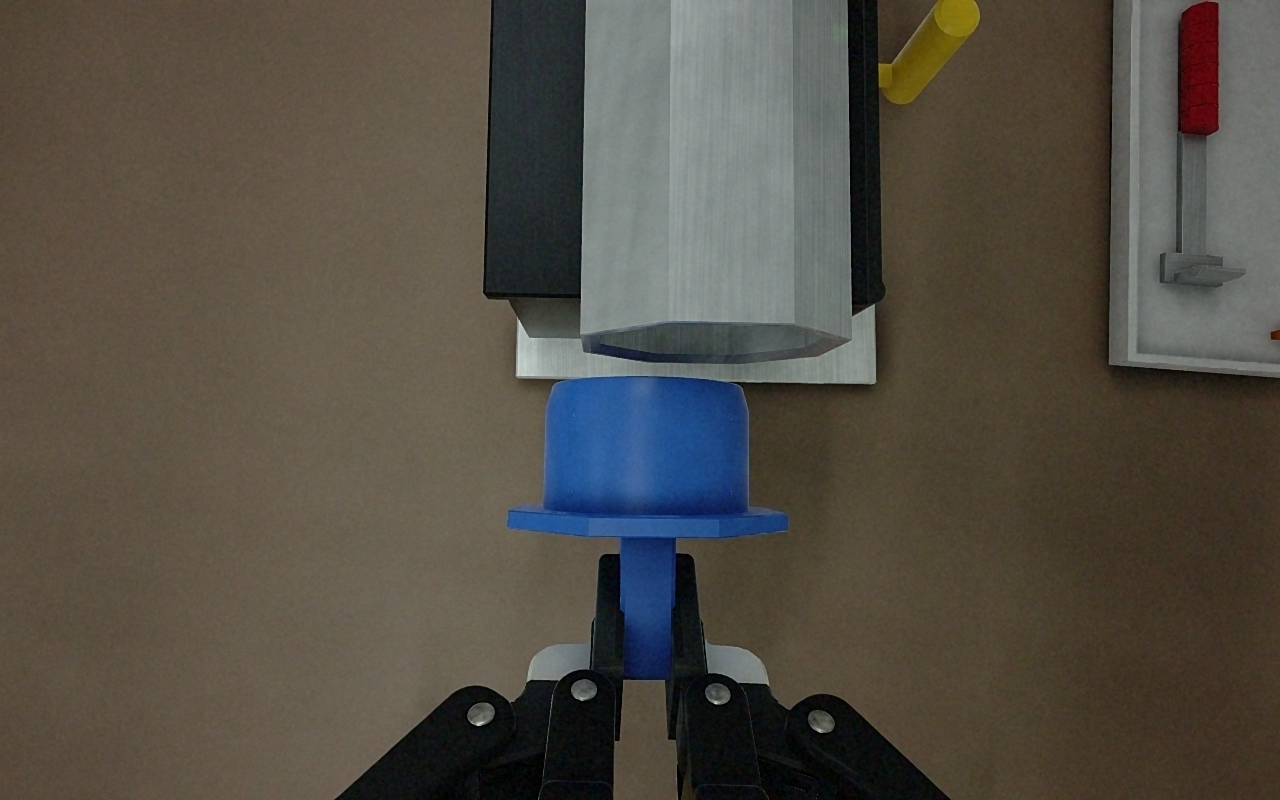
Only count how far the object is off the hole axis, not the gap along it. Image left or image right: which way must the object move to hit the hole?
Image right
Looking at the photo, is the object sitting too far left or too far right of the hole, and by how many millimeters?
Too far left, 14 mm
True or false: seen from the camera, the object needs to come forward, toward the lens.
True
